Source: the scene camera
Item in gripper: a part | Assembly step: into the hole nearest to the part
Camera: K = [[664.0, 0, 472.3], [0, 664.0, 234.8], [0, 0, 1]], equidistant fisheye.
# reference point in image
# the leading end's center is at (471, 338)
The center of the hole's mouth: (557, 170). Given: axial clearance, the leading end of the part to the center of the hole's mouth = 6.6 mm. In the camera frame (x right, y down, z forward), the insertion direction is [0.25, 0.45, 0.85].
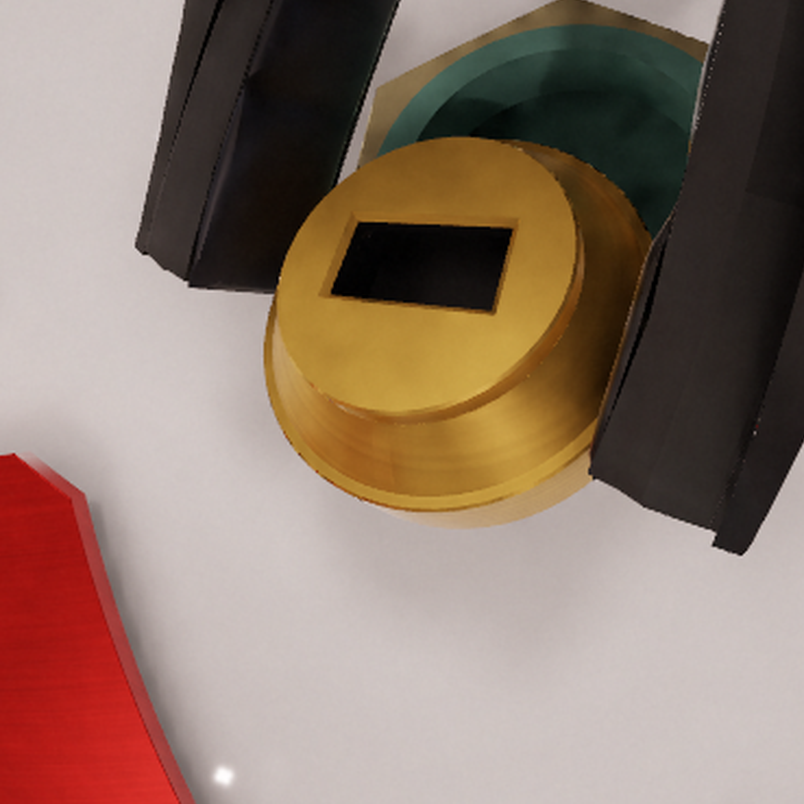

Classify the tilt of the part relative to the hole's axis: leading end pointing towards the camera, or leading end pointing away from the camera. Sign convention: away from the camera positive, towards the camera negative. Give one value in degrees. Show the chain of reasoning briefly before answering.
Leading end at (471, 338)
10 mm back along its center line: (441, 295)
If it were straight, that would be at (445, 306)
The difference has a component of 11.8 px away from the camera
At about 9.01 px/mm, that's 11.8 / 9.01 = 1.3 mm
Its back end leans asin(1.3 / 10) = 7° that way, so its leading end points towards the camera
Answer: -7
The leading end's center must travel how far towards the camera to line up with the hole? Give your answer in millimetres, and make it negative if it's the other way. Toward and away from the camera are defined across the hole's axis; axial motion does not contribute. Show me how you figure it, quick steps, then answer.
Leading end at (471, 338), hole at (557, 170)
Gap along the axis ≈ 6.6 mm
Pushed straight in, it lands at (485, 355)
Its miss has a component of 140.4 px towards the camera
Scale that way ≈ 6.98 px/mm
Offset = 140.4 / 6.98 = 20.1 mm
Answer: -20.1
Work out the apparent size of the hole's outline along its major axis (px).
325 px
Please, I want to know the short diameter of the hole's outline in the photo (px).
274 px
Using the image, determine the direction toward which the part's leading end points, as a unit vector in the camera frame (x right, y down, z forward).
[0.30, 0.55, 0.78]
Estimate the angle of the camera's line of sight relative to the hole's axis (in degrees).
34°
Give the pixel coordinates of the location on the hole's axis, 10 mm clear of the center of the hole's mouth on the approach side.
(545, 126)
